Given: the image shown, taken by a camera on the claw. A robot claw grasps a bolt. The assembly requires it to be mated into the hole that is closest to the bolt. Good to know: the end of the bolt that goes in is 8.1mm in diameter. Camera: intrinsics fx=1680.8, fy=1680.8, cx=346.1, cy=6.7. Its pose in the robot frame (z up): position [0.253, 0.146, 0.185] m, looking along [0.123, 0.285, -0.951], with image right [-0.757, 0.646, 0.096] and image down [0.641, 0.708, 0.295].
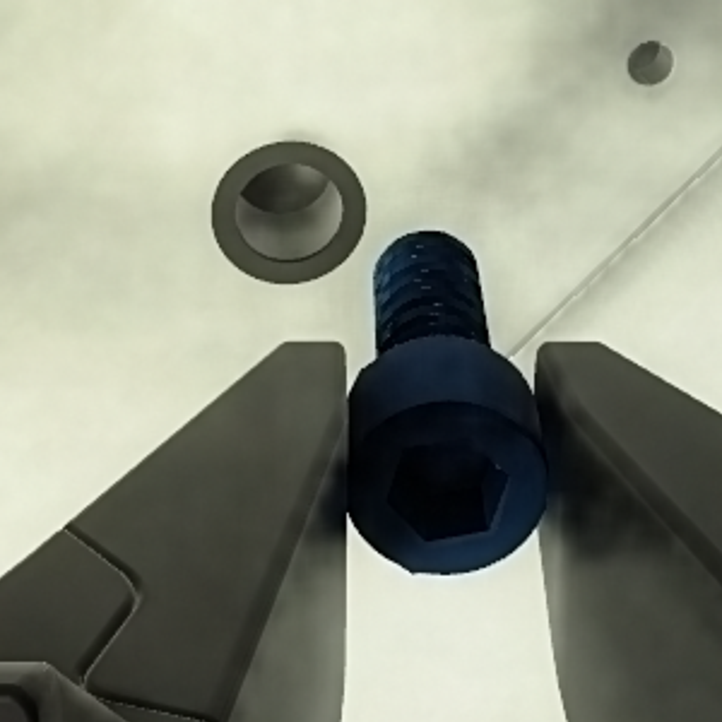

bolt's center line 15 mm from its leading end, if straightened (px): (456, 372)
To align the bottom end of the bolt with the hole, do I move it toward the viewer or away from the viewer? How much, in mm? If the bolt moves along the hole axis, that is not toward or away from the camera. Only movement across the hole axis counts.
3 mm toward
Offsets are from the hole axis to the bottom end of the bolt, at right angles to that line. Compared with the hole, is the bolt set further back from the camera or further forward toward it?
Further back
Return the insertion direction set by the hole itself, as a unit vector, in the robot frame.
[0.00, 0.00, -1.00]
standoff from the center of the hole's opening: 10 mm
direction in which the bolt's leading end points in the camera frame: [0.00, -0.31, 0.95]
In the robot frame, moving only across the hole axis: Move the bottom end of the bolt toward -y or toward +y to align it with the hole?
-y
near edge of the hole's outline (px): (277, 165)
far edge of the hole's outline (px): (301, 261)
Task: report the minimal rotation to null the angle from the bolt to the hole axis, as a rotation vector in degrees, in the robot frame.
[-3, -5, 0]
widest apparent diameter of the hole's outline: 108 px
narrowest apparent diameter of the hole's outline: 98 px
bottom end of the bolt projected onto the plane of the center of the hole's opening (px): (408, 219)
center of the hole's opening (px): (289, 213)
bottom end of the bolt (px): (425, 274)
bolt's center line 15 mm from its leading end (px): (435, 376)
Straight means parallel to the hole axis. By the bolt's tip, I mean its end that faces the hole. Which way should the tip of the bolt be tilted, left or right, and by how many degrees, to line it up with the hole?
Left, 6 degrees
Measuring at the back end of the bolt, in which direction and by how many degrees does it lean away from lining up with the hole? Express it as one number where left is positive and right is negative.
+6°
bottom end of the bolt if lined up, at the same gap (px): (297, 268)
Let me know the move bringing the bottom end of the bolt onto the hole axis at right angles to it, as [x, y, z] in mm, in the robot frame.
[6.9, -7.1, 0.0]
